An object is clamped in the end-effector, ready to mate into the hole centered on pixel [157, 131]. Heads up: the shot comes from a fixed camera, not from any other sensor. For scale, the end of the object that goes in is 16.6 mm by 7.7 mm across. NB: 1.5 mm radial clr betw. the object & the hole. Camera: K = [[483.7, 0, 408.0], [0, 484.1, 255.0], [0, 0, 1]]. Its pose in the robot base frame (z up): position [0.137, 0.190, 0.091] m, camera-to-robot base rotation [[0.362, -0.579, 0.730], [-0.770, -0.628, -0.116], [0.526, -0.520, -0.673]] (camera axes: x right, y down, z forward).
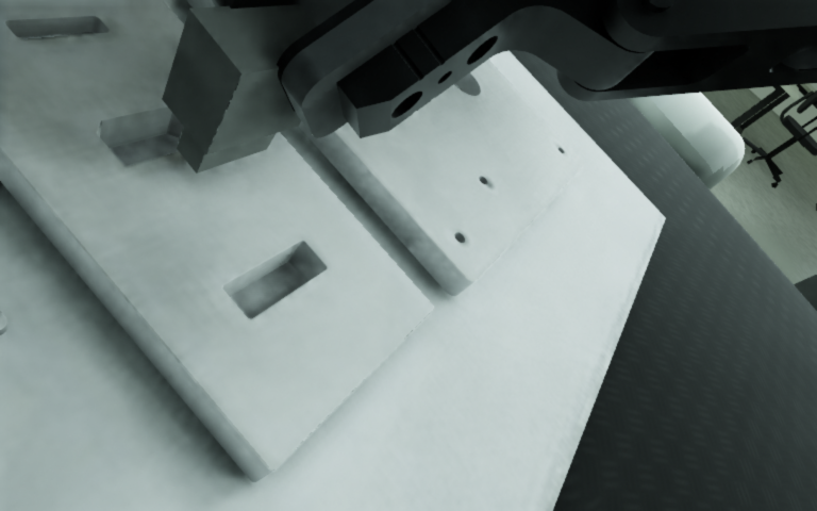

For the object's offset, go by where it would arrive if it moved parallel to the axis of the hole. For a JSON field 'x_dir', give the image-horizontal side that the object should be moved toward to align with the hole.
left
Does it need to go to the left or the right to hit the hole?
left
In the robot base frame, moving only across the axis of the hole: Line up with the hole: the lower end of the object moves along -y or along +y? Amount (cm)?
+y, 1.19 cm
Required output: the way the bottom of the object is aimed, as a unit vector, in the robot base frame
[0.03, 0.06, -1.00]
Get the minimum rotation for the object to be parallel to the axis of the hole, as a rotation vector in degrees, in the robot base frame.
[-3, 2, 0]
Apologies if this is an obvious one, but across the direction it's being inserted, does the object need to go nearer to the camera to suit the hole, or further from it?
further
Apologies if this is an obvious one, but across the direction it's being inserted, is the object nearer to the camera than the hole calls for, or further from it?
nearer
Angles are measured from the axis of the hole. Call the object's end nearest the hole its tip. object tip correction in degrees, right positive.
2
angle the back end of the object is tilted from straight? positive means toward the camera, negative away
+3°
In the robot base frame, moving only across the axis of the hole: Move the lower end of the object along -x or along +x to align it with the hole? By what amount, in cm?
-x, 0.14 cm
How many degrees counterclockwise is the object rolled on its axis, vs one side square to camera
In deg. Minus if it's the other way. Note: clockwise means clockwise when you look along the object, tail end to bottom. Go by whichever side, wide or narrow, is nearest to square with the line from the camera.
-36
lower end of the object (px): (221, 144)
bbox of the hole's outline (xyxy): [99, 106, 213, 165]
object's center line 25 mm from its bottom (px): (269, 43)
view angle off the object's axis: 44°
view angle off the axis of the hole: 45°
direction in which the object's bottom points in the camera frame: [-0.56, 0.47, 0.68]
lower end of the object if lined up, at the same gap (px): (163, 105)
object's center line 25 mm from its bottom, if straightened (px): (264, 35)
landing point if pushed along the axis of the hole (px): (212, 168)
